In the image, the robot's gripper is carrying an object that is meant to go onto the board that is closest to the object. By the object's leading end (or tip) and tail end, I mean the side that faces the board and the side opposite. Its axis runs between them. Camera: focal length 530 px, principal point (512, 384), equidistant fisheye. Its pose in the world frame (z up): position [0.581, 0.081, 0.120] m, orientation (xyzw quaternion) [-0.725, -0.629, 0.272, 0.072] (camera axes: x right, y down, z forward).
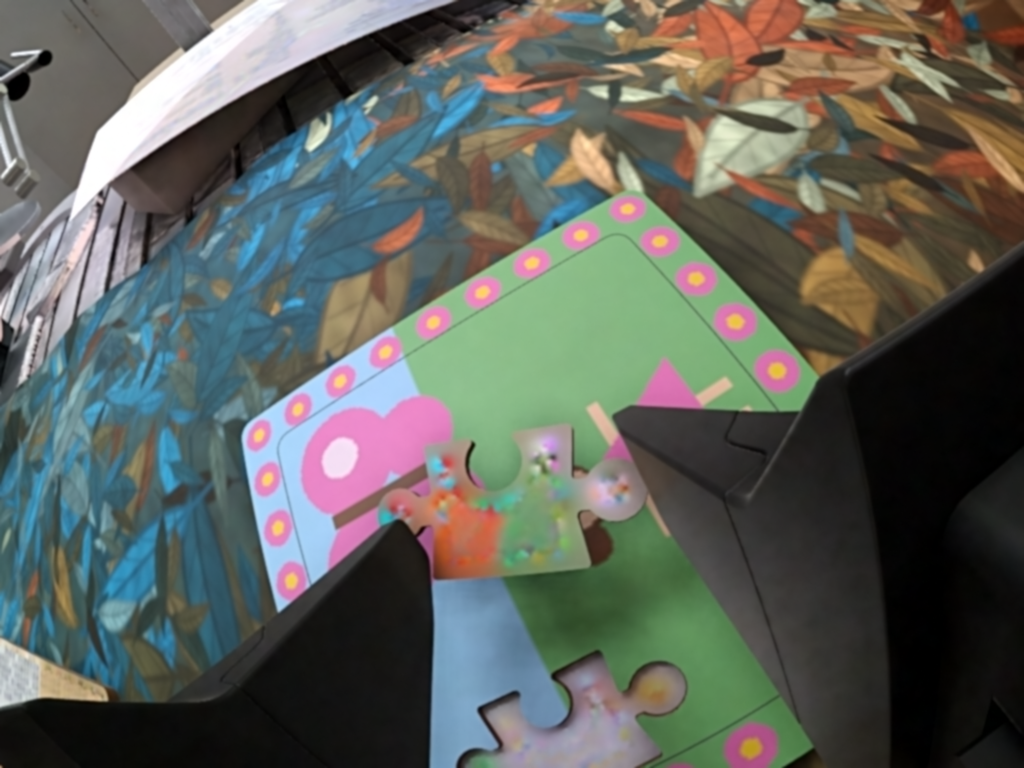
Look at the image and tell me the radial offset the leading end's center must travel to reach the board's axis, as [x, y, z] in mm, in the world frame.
[-1.0, -0.1, 0.0]
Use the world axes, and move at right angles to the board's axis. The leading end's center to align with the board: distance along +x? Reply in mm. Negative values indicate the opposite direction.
-1
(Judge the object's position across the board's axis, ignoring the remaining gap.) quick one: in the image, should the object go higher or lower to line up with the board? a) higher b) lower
a
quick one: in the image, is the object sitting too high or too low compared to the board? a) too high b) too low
b
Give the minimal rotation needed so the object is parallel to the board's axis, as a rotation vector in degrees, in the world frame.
[1, -10, 0]
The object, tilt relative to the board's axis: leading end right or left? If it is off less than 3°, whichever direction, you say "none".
none
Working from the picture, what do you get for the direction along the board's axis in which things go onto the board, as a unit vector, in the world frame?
[0.00, 0.00, -1.00]
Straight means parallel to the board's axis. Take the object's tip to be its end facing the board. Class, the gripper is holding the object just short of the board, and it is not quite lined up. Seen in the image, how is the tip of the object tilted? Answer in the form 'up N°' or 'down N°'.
up 9°
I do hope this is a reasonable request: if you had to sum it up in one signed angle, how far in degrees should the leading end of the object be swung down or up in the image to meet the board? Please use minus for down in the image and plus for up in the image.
-9°
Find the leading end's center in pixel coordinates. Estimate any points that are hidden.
(506, 505)
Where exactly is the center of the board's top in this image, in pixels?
(534, 522)
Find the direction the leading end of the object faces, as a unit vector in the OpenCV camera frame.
[0.28, 0.30, 0.91]
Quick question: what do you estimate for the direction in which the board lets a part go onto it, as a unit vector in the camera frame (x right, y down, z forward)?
[0.30, 0.45, 0.84]
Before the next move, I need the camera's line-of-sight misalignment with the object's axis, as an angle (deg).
18°
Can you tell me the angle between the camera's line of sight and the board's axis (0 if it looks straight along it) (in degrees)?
20°
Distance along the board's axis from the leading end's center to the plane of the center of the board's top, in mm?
20 mm
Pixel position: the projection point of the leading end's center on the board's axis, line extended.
(505, 500)
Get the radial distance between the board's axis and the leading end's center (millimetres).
1 mm
